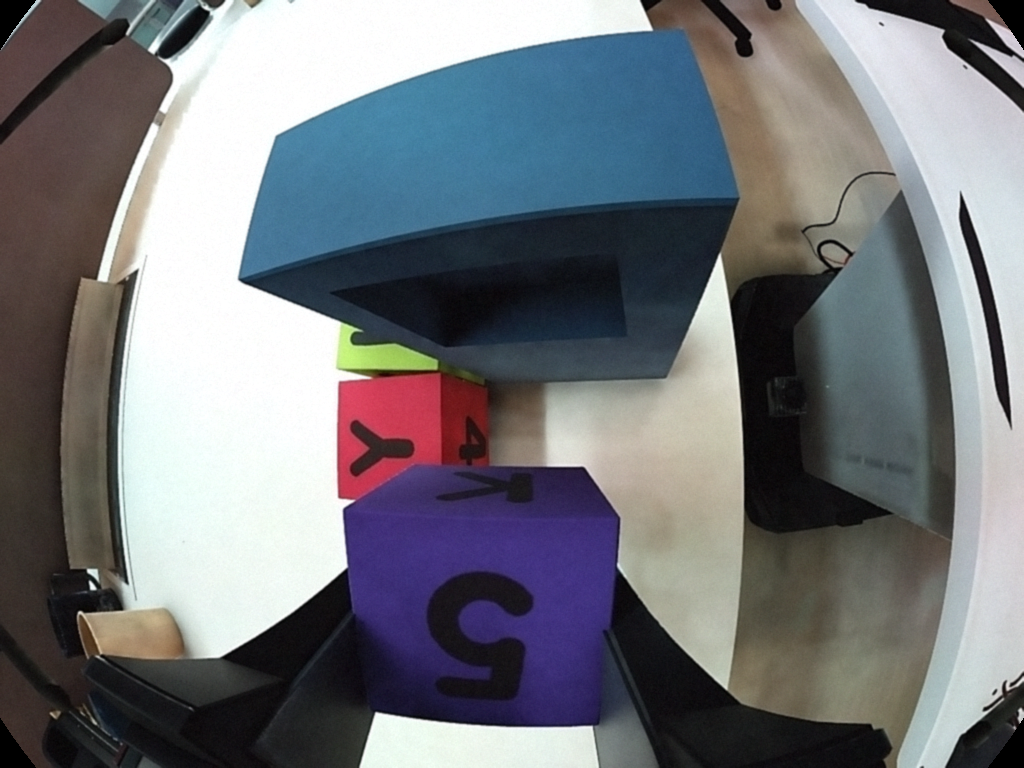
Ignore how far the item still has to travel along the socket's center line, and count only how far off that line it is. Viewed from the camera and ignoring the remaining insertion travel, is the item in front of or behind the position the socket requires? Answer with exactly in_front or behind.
behind
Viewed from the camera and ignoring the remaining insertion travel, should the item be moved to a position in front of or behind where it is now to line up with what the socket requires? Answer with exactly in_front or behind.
in_front
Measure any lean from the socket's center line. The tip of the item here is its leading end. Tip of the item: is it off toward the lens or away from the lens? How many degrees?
Toward the lens, 7°
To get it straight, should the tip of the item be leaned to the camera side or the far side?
Lean it 7° to the far side.
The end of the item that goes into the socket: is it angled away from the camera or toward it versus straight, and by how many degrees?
Toward the camera, 7°
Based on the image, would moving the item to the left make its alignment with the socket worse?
Yes
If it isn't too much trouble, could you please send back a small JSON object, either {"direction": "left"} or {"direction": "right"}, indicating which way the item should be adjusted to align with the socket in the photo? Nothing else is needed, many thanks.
{"direction": "right"}
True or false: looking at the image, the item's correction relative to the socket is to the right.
True
